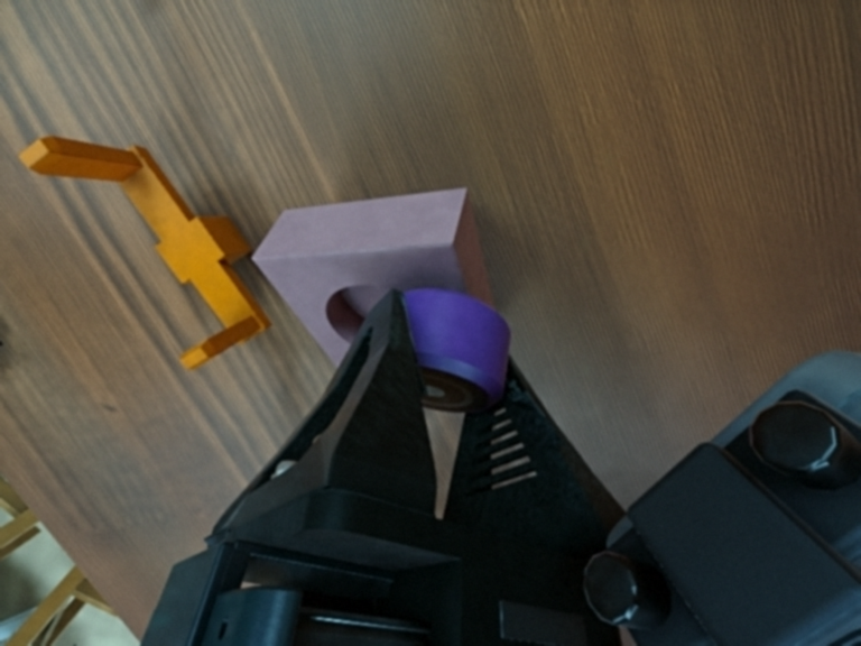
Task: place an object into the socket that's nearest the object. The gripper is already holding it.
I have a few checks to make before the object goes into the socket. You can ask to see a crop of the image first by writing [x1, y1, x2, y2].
[220, 90, 650, 520]
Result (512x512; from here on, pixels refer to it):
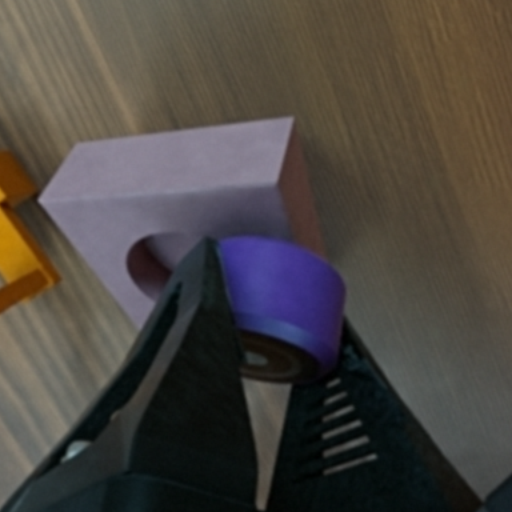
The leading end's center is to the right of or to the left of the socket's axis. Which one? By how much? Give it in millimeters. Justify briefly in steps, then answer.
Leading end at [270, 274], socket at [194, 281]
Gap along the axis ≈ 3.2 mm
Pushed straight in, it lands at [272, 266]
Its miss has a component of 69.9 px right
Scale that way ≈ 3.12 px/mm
Offset = 69.9 / 3.12 = 22.4 mm
Final answer: right, 22.4 mm
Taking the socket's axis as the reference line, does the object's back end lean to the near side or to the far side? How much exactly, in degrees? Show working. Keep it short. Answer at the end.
If it were straight, the object would be seen about 53° from end-on
It's seen about 61° from end-on
Its back end leans 61 - 53 = 8° to the far side, so its leading end points to the near side
Final answer: far side, 8°
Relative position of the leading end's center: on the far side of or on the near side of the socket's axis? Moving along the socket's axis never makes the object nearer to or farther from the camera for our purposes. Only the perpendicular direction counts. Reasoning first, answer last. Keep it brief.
Leading end at [270, 274], socket at [194, 281]
Gap along the axis ≈ 3.2 mm
Pushed straight in, it lands at [272, 266]
Its miss has a component of 36.6 px to the near side
Scale that way ≈ 1.85 px/mm
Offset = 36.6 / 1.85 = 19.8 mm
Final answer: near side
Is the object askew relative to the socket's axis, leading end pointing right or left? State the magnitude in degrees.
left, 1°
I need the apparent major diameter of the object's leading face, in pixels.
143 px
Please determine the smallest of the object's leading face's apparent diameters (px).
70 px
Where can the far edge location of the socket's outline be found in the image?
[188, 317]
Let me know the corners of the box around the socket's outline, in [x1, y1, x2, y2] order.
[125, 232, 265, 322]
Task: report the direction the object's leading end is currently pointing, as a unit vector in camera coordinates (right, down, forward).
[0.21, -0.86, 0.47]
